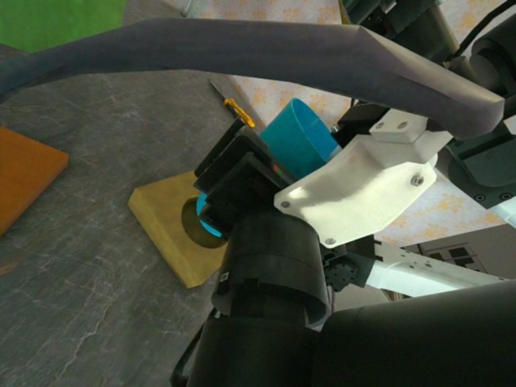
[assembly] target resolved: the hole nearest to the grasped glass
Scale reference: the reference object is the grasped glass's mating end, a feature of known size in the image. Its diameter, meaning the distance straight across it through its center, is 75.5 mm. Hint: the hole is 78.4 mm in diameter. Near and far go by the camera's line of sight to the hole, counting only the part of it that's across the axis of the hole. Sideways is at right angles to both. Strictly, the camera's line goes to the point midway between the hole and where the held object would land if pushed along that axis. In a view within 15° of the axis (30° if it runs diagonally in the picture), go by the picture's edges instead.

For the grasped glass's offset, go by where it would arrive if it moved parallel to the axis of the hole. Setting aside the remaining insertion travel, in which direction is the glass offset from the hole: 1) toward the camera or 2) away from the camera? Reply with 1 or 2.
2
